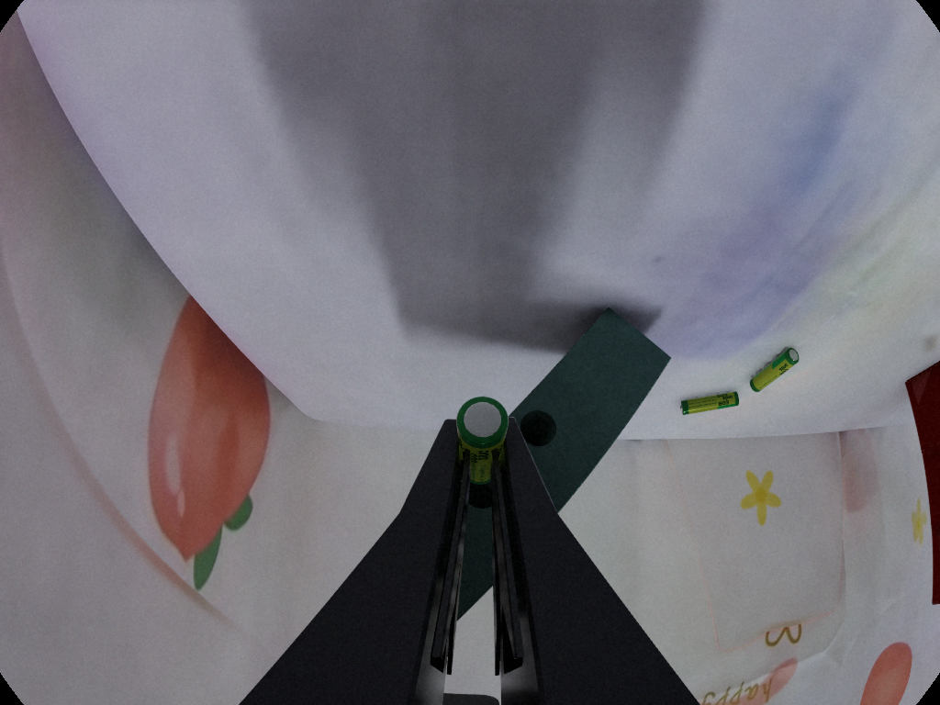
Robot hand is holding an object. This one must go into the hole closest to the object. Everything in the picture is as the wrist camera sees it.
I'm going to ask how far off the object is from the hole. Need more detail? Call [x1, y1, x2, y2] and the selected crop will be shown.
[420, 430, 540, 550]
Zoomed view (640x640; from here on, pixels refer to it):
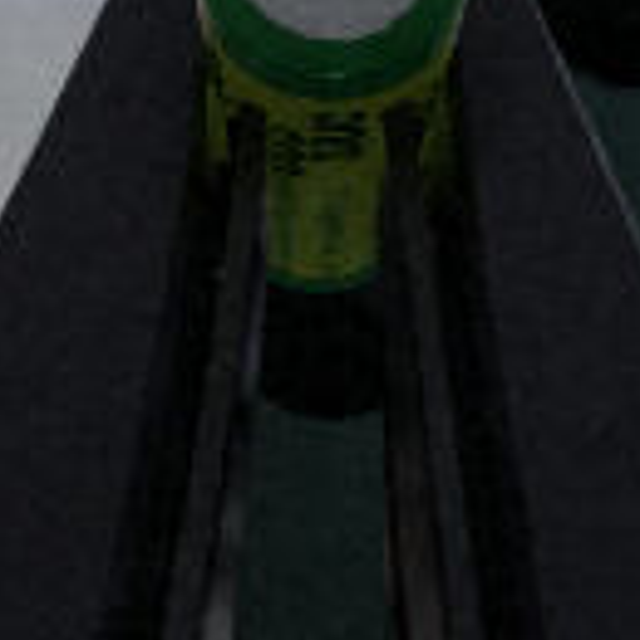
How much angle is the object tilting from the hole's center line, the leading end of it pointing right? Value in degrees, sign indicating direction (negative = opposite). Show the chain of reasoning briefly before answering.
Leading end at (319, 207)
30 mm back along its center line: (327, 53)
If it were straight, that would be at (377, 69)
The difference has a component of 49.2 px left
At about 23.58 px/mm, that's 49.2 / 23.58 = 2.1 mm
Its back end leans asin(2.1 / 30) = 4° that way, so its leading end points right
Answer: 4
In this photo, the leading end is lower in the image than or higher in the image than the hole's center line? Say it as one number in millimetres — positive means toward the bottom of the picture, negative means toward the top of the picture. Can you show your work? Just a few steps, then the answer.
Leading end at (319, 207), hole at (330, 314)
Gap along the axis ≈ 11.4 mm
Pushed straight in, it lands at (303, 244)
Its miss has a component of 70.3 px toward the top of the picture
Scale that way ≈ 15.91 px/mm
Offset = 70.3 / 15.91 = 4.4 mm
Answer: -4.4
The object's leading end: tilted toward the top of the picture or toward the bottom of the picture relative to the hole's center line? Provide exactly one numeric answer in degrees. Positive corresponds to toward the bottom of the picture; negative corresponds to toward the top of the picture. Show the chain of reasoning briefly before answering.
Leading end at (319, 207)
30 mm back along its center line: (327, 53)
If it were straight, that would be at (377, 69)
The difference has a component of 16.6 px toward the top of the picture
At about 22.48 px/mm, that's 16.6 / 22.48 = 0.7 mm
Its back end leans asin(0.7 / 30) = 1° that way, so its leading end points toward the bottom of the picture
Answer: 1
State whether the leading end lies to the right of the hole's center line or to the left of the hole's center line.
left
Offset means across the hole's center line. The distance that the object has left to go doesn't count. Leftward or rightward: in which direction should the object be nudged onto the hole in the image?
Rightward
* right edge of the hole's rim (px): (438, 314)
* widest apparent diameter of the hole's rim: 216 px
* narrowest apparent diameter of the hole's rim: 206 px
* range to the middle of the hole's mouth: 12.9 cm
